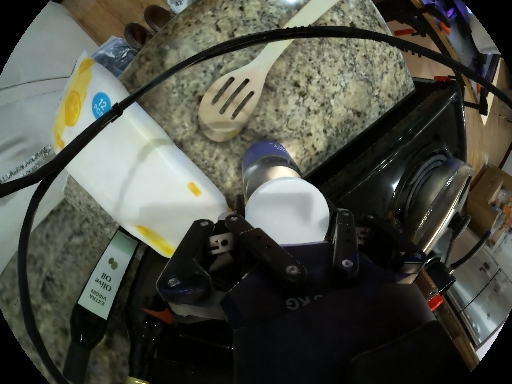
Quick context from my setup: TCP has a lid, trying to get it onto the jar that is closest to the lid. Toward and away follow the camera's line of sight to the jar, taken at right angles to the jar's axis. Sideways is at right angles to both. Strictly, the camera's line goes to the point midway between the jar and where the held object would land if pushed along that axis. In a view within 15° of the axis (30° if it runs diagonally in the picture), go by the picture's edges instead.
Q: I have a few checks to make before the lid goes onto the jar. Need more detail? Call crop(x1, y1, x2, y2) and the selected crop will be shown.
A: crop(210, 140, 360, 290)
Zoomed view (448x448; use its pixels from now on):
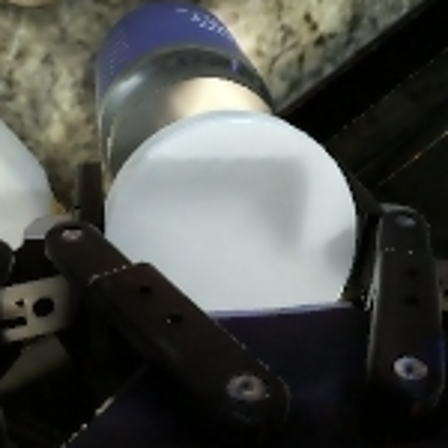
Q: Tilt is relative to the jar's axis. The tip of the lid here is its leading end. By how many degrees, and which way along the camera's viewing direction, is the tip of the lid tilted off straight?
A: 19° away from the camera
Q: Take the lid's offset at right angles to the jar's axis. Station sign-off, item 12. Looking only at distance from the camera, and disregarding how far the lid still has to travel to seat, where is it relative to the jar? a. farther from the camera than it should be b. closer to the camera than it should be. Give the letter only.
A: b
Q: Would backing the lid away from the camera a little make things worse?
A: No
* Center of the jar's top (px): (198,160)
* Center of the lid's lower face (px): (226,237)
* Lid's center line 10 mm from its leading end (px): (235,249)
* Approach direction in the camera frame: [-0.11, -0.50, 0.86]
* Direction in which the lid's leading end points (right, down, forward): [-0.07, -0.18, 0.98]
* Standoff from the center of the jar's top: 45.1 mm
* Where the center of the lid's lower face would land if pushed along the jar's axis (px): (194,150)
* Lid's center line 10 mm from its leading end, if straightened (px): (236,262)
